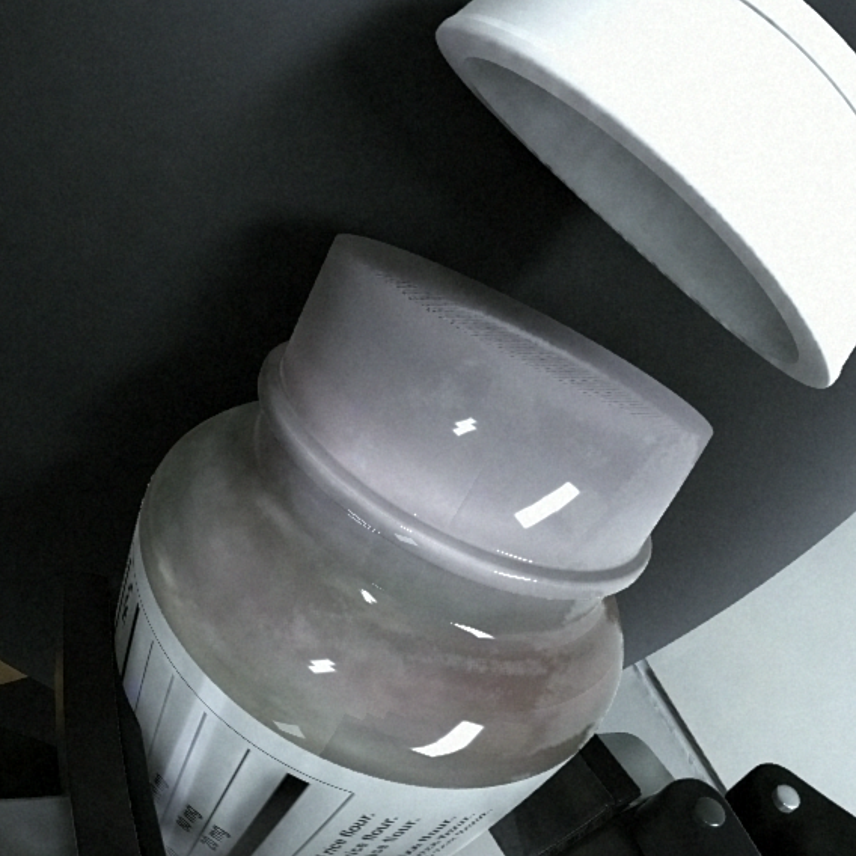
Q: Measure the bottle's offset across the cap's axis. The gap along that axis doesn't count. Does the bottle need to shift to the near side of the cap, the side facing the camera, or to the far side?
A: near
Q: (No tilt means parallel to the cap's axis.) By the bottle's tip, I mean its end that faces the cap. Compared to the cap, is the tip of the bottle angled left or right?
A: Left.
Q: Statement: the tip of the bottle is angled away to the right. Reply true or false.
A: false
